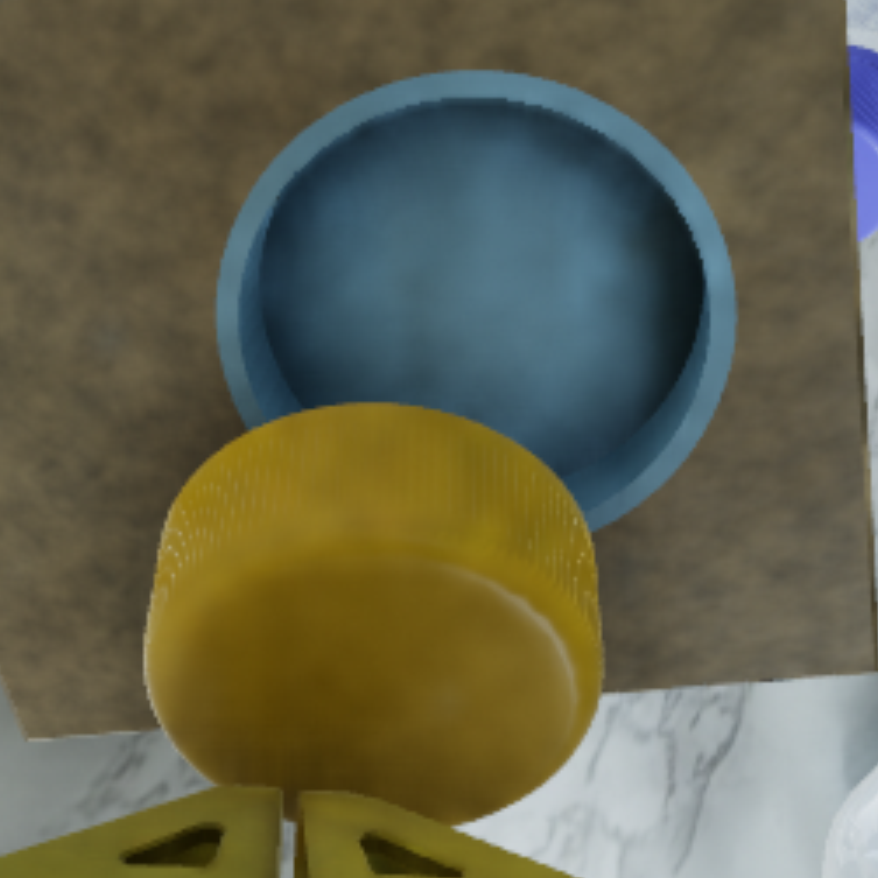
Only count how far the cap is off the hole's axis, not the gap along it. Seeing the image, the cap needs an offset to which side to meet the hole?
The right
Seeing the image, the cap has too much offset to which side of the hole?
The left
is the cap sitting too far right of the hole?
no
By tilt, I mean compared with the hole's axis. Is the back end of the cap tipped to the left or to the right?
right
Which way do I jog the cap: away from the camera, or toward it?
toward
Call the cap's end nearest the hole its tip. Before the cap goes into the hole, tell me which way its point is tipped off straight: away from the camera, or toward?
Toward
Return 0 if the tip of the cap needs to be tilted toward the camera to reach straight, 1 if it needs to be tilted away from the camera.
1
